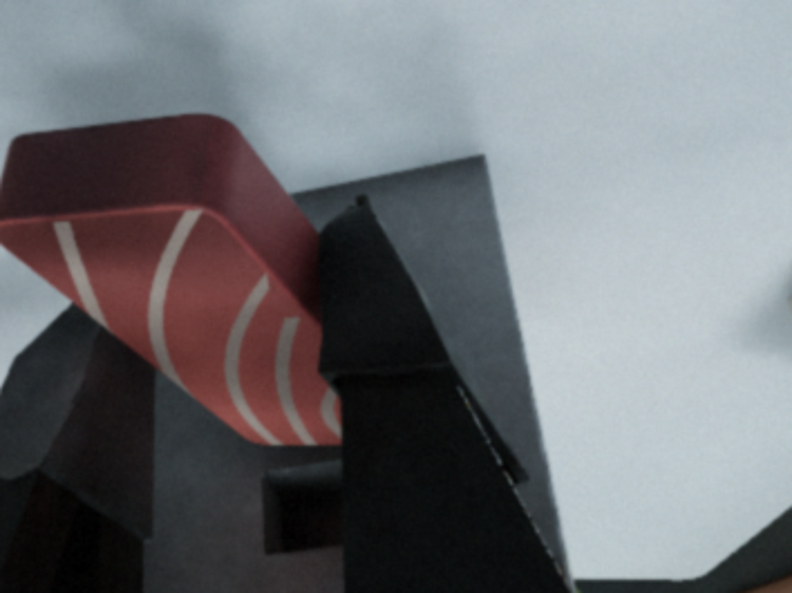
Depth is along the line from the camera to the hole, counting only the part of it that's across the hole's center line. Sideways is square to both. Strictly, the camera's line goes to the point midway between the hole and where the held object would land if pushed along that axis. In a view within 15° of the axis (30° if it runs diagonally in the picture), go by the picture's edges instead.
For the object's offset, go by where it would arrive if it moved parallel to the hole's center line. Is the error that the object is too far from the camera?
Yes
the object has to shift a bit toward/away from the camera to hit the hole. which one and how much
toward, 10.9 mm
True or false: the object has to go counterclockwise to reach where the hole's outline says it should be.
True.
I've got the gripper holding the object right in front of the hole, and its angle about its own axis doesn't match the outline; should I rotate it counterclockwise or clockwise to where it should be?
Rotate it 11° counterclockwise.
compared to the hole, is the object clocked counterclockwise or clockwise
clockwise
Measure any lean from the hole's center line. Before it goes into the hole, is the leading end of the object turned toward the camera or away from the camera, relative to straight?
away
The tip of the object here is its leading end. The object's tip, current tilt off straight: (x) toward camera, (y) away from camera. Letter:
y
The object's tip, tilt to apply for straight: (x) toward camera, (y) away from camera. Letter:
x
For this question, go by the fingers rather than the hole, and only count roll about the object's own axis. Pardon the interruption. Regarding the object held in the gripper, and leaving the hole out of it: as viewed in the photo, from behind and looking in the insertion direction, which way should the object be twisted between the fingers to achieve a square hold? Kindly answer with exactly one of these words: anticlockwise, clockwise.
anticlockwise
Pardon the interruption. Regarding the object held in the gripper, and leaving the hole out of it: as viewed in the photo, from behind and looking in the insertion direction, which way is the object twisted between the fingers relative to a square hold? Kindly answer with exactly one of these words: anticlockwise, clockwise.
clockwise
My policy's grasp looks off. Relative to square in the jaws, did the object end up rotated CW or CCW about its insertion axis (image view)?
CW
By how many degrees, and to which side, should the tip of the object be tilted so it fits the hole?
7° to the left
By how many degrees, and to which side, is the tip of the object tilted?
7° to the right
